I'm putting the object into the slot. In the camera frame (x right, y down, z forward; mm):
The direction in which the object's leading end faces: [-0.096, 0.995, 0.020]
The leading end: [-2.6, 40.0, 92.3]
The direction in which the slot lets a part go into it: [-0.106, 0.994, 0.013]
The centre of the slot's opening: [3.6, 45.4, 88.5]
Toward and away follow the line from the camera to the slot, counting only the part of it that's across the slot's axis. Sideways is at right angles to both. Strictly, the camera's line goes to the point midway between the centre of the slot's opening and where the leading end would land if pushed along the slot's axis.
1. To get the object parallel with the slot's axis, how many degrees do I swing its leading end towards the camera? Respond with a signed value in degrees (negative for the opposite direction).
+0.4

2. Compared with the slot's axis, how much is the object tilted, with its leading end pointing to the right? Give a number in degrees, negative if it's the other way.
+0.5

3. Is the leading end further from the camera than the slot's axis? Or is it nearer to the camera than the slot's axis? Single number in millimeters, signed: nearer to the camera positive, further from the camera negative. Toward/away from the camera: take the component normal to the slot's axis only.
-3.5

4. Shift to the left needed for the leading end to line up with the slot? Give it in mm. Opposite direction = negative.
-6.9
